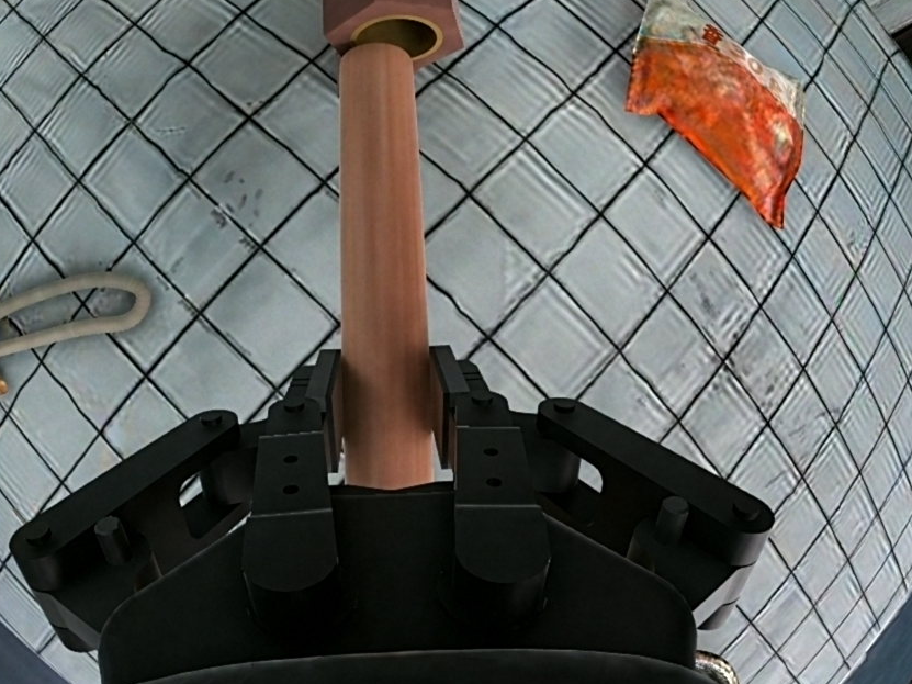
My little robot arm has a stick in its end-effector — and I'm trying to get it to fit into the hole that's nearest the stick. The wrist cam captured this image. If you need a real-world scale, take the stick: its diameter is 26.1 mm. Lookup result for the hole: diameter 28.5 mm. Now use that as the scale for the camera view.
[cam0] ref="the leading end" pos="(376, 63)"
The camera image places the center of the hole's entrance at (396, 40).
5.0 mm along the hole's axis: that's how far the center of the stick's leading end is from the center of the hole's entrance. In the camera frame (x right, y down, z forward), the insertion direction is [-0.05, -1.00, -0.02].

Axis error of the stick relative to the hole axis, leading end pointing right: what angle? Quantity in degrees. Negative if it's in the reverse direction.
1
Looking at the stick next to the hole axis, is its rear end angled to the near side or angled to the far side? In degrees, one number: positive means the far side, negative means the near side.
-8
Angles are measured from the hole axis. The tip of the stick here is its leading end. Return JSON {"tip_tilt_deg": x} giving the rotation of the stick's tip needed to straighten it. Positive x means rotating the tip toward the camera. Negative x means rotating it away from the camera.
{"tip_tilt_deg": 8}
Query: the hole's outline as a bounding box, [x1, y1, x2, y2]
[356, 18, 436, 60]
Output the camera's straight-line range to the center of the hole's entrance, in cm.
19.1 cm
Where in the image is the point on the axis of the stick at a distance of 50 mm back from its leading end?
(380, 183)
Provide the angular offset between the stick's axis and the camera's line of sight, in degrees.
51 deg
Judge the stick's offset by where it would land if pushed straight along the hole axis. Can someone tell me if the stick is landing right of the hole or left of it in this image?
It's landing left of it.
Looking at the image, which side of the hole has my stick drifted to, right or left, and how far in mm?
Left, 8 mm
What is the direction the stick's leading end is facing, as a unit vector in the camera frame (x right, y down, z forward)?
[-0.03, -0.99, 0.12]
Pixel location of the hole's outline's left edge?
(356, 43)
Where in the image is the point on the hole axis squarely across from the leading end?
(397, 52)
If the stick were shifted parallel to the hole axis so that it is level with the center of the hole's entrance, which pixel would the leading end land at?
(375, 52)
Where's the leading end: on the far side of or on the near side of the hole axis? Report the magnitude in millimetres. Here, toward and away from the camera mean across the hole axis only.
Far side, 7 mm
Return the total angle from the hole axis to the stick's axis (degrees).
9 deg
